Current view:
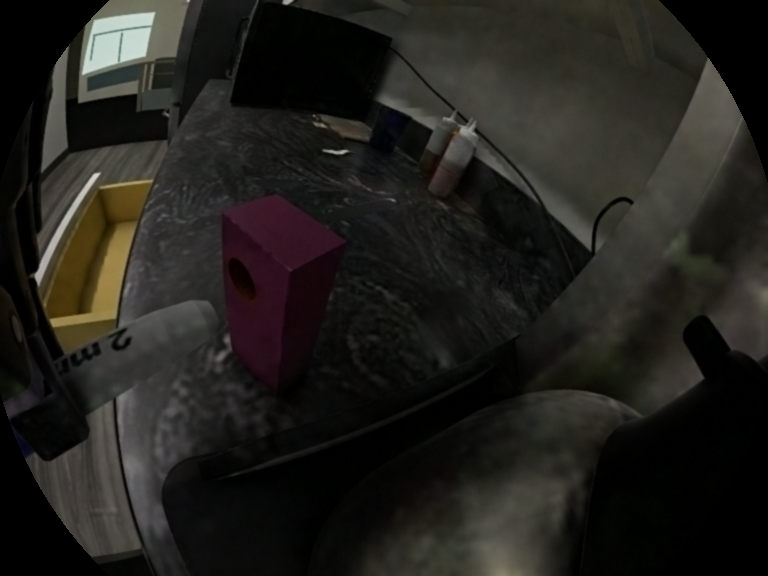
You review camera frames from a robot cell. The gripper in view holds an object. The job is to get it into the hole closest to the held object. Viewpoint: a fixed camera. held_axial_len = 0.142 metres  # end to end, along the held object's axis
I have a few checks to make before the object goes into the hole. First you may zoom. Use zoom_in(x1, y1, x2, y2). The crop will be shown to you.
zoom_in(80, 130, 350, 400)
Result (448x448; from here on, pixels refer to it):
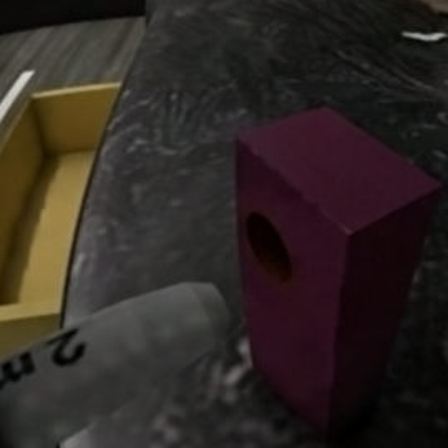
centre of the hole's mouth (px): (267, 248)
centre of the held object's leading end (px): (219, 304)
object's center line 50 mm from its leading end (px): (25, 407)
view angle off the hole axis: 65.7°
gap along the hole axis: 23 mm
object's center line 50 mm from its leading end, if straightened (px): (38, 426)
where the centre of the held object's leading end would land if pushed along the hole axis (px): (296, 259)
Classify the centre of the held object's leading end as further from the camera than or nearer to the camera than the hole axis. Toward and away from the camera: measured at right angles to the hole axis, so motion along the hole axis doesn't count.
nearer
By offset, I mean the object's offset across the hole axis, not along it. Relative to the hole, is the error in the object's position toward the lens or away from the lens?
Toward the lens
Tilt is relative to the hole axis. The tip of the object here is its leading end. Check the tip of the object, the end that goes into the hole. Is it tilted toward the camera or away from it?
Away from it
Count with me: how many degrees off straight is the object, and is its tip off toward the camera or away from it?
3.9 degrees, away from the camera.
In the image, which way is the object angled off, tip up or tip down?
Tip down
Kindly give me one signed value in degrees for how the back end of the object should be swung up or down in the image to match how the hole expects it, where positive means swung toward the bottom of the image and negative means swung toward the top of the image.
+4.9°
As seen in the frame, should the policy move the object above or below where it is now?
Above
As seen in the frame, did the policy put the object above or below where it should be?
Below
